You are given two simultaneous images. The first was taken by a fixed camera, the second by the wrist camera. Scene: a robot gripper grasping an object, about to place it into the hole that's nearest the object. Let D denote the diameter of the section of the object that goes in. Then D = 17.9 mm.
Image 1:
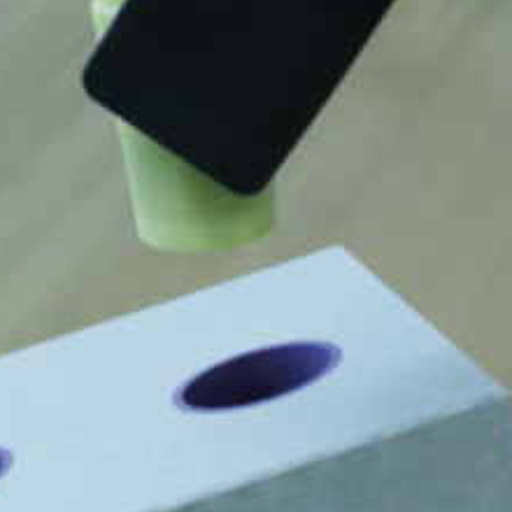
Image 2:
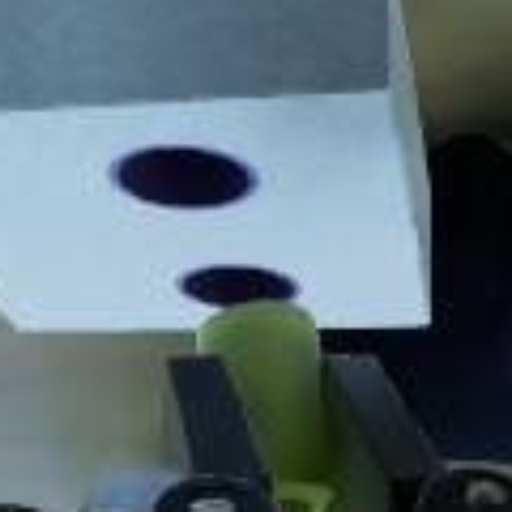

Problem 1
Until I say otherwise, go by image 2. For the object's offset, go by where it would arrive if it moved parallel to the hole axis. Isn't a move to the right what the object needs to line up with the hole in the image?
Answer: No
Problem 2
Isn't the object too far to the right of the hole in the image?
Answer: Yes
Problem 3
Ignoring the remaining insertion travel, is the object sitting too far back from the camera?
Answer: No.
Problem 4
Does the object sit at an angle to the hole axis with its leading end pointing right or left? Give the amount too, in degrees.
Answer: 7.4 degrees left
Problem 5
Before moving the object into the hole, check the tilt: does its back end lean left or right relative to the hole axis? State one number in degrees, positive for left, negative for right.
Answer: -7.4
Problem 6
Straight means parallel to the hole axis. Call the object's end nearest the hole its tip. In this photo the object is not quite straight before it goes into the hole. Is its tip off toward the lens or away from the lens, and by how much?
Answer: Away from the lens, 10.2°
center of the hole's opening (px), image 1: (256, 375)
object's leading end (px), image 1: (209, 224)
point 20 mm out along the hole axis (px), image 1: (210, 219)
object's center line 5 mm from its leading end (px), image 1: (204, 181)
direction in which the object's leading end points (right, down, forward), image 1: [0.12, 0.86, 0.50]
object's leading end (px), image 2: (257, 330)
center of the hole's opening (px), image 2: (183, 179)
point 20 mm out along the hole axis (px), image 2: (173, 312)
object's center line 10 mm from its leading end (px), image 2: (263, 397)
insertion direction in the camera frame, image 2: [0.13, -0.89, 0.43]
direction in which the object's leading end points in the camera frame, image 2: [0.03, -0.80, 0.60]
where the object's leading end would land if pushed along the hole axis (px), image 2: (265, 180)
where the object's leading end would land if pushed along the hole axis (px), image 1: (263, 406)
